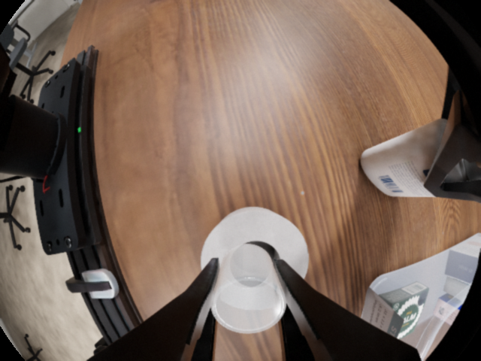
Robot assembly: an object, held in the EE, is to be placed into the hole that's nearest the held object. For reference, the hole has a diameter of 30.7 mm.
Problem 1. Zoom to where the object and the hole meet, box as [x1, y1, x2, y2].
[180, 190, 290, 300]
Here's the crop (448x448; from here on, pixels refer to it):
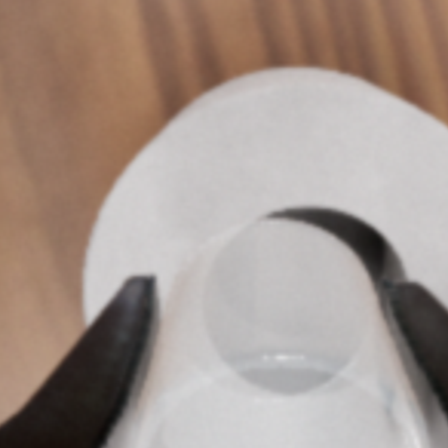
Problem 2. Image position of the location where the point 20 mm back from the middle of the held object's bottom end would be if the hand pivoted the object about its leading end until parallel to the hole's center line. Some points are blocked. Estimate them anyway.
[273, 372]
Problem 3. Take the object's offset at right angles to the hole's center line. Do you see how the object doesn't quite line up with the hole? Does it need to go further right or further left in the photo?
It needs to go further right.
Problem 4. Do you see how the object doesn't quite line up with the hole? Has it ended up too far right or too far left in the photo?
It's ended up too far left.
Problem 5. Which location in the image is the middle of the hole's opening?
[306, 305]
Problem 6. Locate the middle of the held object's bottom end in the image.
[272, 314]
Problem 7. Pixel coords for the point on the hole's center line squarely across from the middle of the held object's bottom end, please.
[308, 314]
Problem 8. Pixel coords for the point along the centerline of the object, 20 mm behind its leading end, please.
[274, 379]
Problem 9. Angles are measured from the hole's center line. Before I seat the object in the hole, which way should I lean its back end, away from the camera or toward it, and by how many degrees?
Toward the camera, by 3 degrees.
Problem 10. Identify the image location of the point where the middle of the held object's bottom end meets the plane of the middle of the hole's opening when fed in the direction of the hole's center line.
[271, 305]
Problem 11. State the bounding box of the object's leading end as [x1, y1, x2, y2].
[167, 217, 375, 402]
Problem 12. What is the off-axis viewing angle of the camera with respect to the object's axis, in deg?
24°
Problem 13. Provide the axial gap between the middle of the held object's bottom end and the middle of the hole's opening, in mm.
3.7 mm
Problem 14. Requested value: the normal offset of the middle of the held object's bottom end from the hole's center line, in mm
5.1 mm
